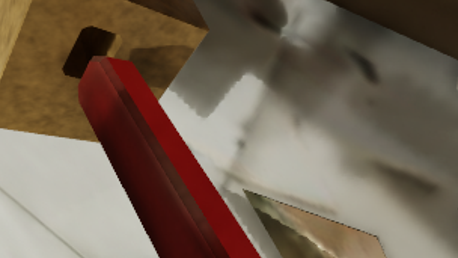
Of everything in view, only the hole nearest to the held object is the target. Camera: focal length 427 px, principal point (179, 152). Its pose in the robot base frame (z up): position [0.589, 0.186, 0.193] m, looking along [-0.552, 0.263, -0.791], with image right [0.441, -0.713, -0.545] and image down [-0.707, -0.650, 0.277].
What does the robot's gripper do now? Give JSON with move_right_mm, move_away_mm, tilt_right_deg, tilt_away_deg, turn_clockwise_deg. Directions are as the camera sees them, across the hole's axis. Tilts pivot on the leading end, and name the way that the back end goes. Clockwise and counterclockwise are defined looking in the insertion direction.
{"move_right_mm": -0.8, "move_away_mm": -3.0, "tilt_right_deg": -10, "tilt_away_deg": -1, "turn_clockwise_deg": -1}
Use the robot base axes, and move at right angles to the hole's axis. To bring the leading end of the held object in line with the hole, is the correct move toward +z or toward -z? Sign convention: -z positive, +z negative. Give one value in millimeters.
-2.1
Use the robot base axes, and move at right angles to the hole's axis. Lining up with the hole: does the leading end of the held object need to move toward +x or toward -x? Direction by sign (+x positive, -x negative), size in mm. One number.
2.0
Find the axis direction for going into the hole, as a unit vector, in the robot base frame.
[0.11, 0.87, -0.49]
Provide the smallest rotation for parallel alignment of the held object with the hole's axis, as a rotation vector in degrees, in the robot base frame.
[-9, -1, -4]
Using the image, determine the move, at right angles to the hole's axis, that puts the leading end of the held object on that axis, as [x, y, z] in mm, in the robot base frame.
[2.0, 1.0, 2.1]
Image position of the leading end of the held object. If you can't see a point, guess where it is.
(99, 72)
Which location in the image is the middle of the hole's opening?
(92, 55)
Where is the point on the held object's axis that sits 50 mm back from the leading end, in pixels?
(163, 184)
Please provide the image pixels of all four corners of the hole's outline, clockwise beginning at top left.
(84, 23), (125, 36), (98, 83), (59, 73)
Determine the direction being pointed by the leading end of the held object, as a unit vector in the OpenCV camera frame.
[-0.46, -0.73, 0.51]
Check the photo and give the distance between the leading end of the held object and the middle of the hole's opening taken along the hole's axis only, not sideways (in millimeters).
5.8 mm
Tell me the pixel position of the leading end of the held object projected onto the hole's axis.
(95, 66)
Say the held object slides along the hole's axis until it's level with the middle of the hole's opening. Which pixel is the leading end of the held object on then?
(96, 61)
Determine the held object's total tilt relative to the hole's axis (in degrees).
10 degrees
